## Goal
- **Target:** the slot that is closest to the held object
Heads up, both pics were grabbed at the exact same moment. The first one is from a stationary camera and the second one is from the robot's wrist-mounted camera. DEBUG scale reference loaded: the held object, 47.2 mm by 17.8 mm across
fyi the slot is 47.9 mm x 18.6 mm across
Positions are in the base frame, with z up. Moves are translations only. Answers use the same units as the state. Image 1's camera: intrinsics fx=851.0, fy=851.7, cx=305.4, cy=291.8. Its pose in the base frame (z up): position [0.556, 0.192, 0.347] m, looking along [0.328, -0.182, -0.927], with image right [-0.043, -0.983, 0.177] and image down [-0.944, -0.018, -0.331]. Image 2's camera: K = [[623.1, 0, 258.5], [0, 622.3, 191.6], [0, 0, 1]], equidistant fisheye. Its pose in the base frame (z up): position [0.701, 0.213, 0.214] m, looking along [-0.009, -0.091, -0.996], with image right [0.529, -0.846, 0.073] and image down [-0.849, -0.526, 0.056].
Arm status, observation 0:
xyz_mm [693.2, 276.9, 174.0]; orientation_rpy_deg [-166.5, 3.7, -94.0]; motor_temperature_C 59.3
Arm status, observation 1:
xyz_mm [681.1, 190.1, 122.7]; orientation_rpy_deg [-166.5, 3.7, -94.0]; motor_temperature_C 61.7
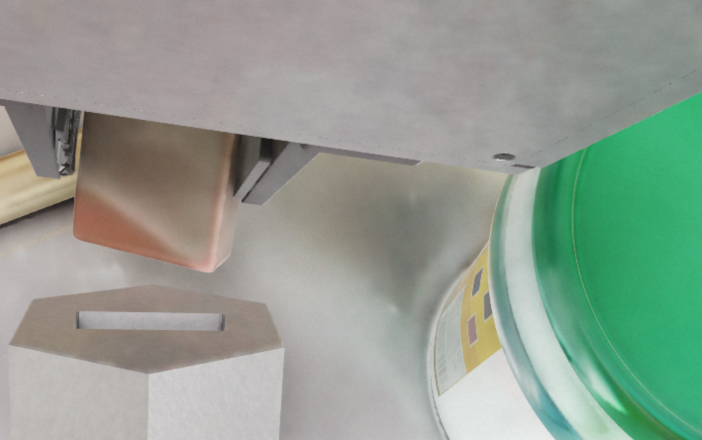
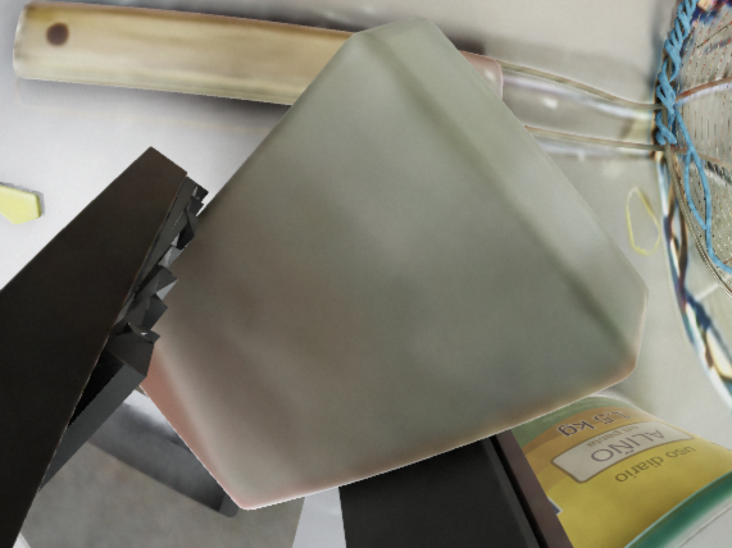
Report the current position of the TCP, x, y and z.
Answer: [681.1, 190.1, 122.7]
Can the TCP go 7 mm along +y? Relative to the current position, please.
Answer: [0.0, 7.0, 0.0]
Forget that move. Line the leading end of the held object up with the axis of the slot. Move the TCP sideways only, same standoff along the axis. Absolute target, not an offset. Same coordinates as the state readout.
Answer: [681.4, 189.6, 122.3]
